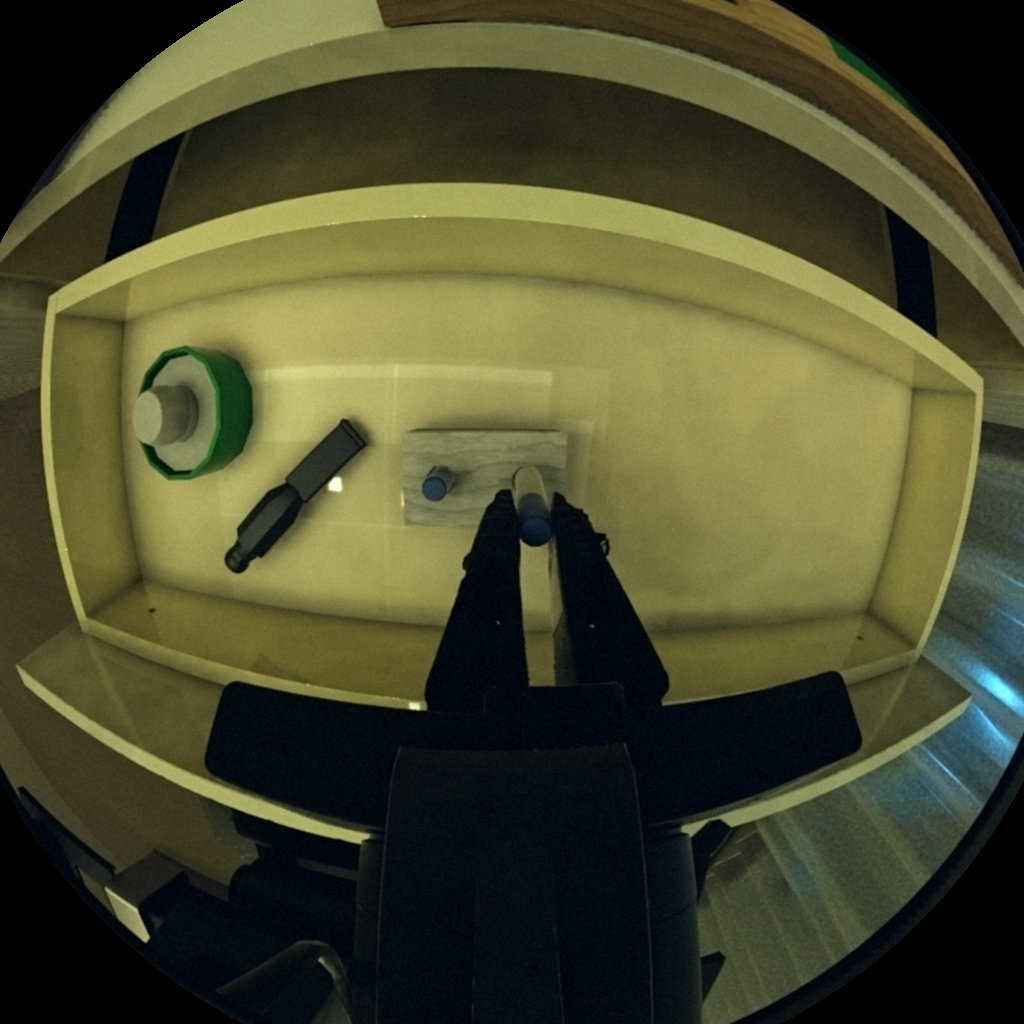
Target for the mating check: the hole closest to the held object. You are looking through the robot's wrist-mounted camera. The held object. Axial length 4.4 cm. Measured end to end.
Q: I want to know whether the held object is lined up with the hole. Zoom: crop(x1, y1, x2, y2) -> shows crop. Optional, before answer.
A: crop(470, 430, 570, 530)
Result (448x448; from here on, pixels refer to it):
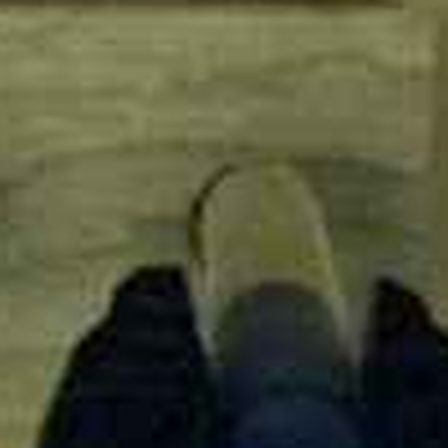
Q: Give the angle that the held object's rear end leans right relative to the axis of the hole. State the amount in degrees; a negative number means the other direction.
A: -1
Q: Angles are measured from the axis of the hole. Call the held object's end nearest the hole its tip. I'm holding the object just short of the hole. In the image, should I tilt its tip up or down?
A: Down
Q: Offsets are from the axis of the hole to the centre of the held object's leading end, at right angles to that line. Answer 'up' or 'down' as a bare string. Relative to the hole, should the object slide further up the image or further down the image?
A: down
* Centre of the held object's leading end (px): (260, 216)
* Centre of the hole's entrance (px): (251, 228)
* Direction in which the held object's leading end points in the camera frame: [-0.01, -0.38, 0.92]
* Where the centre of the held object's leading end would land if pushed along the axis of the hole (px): (250, 193)
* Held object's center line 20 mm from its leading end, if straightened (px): (282, 270)
